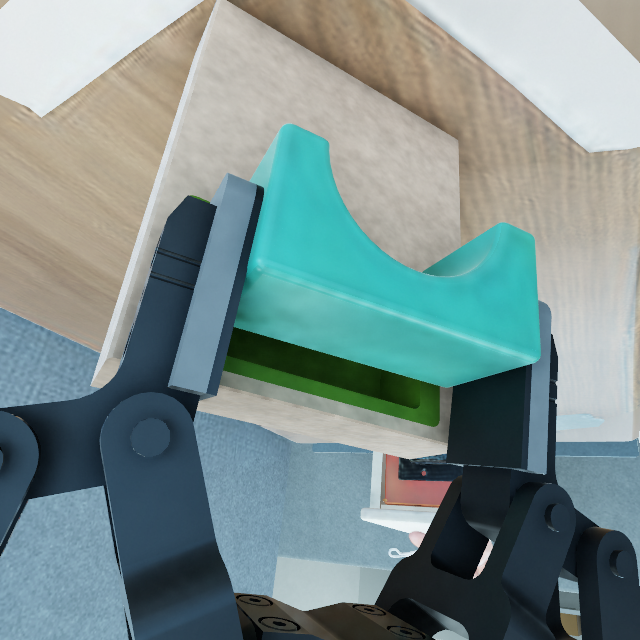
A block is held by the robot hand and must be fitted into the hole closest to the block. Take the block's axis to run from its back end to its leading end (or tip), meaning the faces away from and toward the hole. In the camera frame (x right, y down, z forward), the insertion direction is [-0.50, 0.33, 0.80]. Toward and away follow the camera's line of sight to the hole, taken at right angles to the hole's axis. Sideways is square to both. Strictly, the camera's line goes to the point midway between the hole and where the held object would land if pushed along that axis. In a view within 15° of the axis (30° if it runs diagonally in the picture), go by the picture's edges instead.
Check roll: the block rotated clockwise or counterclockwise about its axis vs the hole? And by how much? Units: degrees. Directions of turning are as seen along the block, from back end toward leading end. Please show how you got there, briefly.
Across its leading end, its midline runs from [222, 258] to [448, 334]
Matched to the hole, that would run from [222, 258] to [448, 333]
So it's rolled about 0°
Final answer: 0 deg
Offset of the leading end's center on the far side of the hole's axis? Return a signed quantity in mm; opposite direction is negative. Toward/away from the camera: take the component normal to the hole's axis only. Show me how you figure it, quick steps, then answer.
Leading end at [346, 299], hole at [320, 317]
Gap along the axis ≈ 5.8 mm
Pushed straight in, it lands at [333, 308]
Its miss has a component of 15.6 px away from the camera
Scale that way ≈ 3.3 px/mm
Offset = 15.6 / 3.3 = 4.7 mm
Final answer: +4.7
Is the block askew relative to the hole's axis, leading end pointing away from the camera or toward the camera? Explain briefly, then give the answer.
If it were straight, the block would be seen about 41° from end-on
It's seen about 36° from end-on
Its back end leans 41 - 36 = 5° toward the camera, so its leading end points away from the camera
Final answer: Away
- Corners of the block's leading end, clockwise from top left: [236, 201], [450, 282], [447, 390], [207, 322]
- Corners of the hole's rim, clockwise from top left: [210, 214], [421, 300], [420, 410], [179, 342]
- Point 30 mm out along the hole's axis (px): [400, 265]
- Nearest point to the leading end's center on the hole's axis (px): [333, 309]
